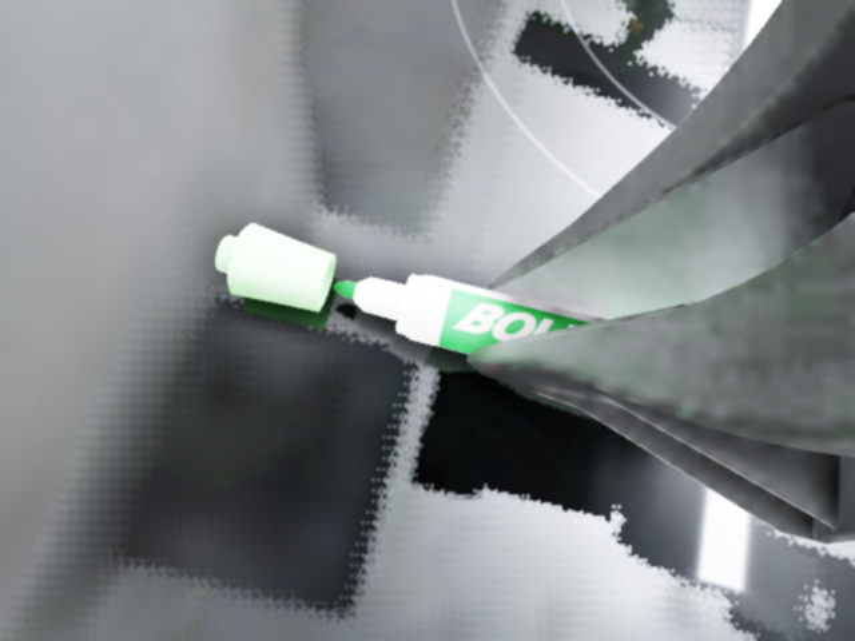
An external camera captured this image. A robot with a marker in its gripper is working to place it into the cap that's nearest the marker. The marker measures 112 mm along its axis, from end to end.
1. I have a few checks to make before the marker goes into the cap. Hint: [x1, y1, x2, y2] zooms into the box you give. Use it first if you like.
[280, 190, 450, 360]
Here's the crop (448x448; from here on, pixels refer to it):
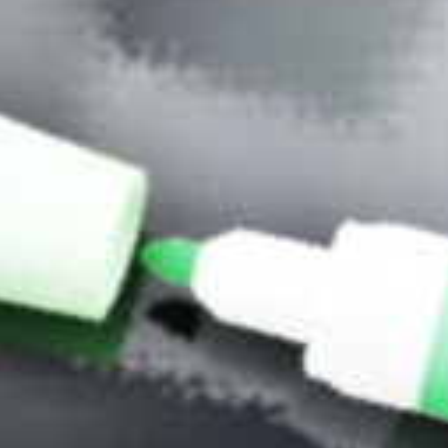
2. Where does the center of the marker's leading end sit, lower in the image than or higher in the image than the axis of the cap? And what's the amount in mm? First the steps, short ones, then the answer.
Leading end at (142, 252), cap at (122, 246)
Gap along the axis ≈ 2.1 mm
Pushed straight in, it lands at (121, 246)
Its miss has a component of 0.5 px toward the bottom of the picture
Scale that way ≈ 9.96 px/mm
Offset = 0.5 / 9.96 = 0.1 mm
Answer: 0.1 mm lower
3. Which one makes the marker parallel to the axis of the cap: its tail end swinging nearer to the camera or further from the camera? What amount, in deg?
7° further
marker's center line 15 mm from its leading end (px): (287, 288)
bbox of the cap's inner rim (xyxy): [99, 178, 143, 313]
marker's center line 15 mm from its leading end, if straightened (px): (287, 295)
